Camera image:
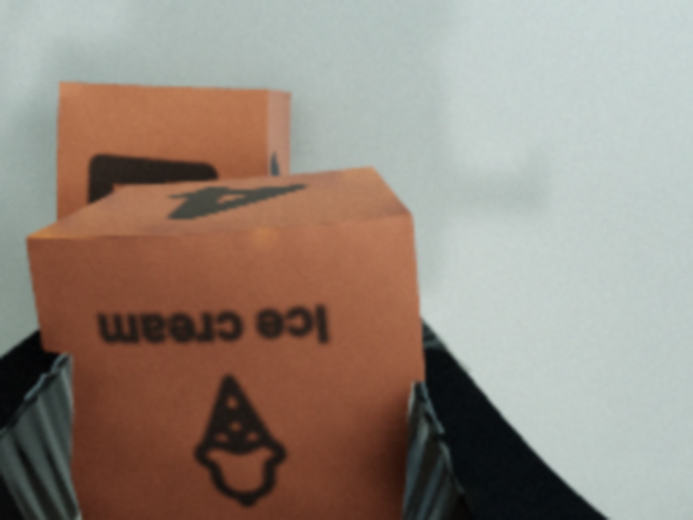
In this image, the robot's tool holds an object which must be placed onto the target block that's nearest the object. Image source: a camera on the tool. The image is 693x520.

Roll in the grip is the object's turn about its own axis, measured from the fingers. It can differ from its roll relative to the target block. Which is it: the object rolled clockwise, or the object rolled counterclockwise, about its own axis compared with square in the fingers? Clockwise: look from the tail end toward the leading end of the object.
counterclockwise
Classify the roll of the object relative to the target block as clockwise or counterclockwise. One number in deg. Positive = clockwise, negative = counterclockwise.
-6
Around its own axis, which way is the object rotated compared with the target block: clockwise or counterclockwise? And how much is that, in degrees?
6° counterclockwise
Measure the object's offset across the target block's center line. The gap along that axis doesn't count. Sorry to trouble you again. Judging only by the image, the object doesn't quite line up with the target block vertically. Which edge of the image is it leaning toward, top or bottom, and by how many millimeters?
Bottom, 18.2 mm
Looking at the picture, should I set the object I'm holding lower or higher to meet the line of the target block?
higher
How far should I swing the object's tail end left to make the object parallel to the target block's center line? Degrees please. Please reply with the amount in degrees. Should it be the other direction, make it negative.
4
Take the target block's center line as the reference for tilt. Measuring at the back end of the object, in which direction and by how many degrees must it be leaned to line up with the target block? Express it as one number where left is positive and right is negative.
+4°
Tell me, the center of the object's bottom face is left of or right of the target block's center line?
right
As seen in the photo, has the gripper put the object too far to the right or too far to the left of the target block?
It has put it too far to the right.
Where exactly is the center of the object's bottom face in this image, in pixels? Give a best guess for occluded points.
(260, 296)
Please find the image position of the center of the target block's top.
(156, 195)
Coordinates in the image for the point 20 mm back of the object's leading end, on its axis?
(251, 332)
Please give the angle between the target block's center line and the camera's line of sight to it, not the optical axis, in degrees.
19
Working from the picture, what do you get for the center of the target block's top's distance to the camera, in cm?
14.9 cm
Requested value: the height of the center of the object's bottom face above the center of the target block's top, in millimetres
12.6
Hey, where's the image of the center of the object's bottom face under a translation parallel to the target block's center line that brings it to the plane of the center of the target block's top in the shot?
(268, 280)
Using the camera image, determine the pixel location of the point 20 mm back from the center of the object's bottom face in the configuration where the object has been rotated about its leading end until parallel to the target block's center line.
(242, 330)
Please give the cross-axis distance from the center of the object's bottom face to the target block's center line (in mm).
31.0
